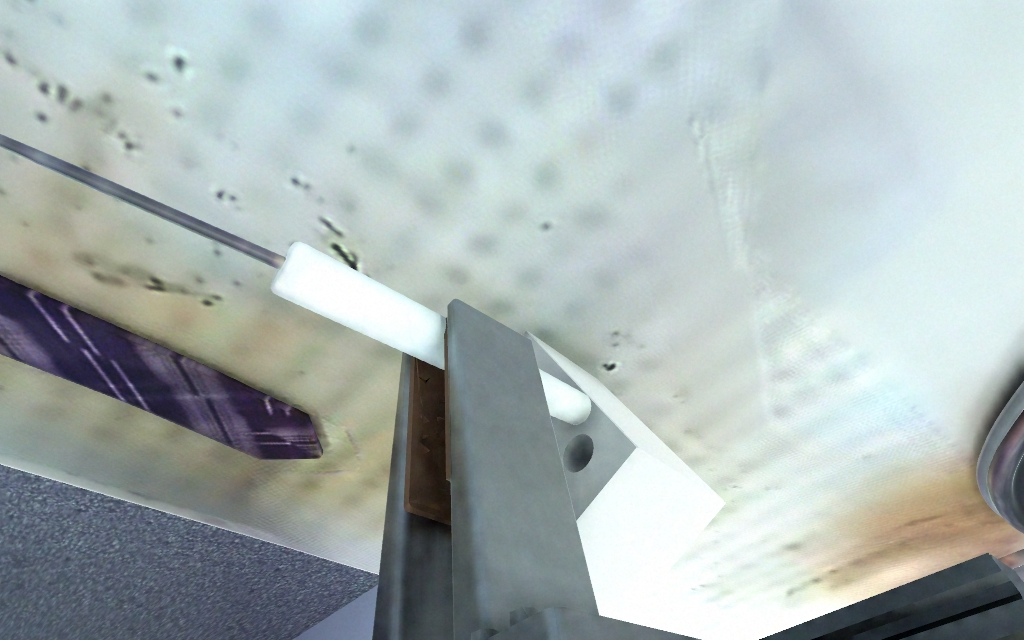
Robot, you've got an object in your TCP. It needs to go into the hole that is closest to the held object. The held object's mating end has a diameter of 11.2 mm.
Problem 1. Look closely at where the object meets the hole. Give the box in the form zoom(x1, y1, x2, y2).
zoom(450, 350, 670, 570)
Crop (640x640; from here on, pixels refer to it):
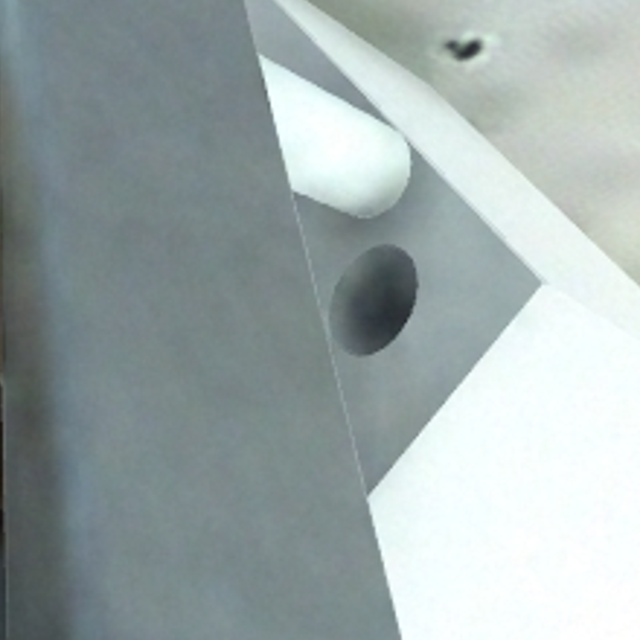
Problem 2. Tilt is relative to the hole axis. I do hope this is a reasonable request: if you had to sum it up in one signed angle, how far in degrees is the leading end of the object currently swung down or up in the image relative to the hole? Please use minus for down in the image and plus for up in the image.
+5°
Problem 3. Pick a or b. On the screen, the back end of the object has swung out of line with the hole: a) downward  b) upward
a
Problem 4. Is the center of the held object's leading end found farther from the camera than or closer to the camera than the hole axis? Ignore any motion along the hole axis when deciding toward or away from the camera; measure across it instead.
Farther
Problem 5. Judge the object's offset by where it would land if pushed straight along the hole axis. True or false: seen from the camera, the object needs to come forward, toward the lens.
True
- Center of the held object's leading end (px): [383, 176]
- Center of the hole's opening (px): [372, 299]
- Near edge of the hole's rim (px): [407, 323]
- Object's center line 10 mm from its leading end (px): [315, 144]
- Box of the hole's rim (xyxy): [328, 244, 418, 356]
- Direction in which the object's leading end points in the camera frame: [0.76, 0.42, 0.50]
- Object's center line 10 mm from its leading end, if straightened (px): [319, 136]
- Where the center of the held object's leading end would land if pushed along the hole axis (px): [385, 178]
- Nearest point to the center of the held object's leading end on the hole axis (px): [370, 298]
